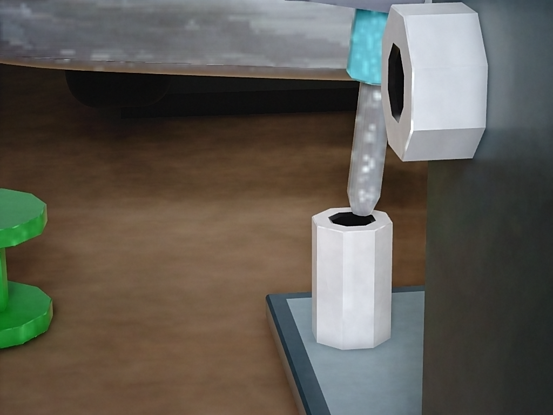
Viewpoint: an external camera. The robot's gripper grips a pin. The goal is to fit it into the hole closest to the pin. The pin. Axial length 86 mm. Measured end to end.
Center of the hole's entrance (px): (352, 218)
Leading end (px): (361, 213)
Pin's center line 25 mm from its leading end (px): (371, 130)
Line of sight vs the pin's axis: 72°
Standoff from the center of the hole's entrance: 1.7 mm
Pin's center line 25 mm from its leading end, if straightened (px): (361, 129)
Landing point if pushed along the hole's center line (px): (360, 219)
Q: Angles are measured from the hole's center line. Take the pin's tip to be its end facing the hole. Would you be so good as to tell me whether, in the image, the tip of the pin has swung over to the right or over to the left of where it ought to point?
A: It has swung 6° over to the left.
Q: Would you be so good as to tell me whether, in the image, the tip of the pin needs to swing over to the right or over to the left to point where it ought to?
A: It needs to swing 6° over to the right.
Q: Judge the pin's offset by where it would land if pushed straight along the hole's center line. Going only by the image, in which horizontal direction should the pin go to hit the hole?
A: Leftward
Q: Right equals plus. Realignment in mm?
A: -2.6 mm
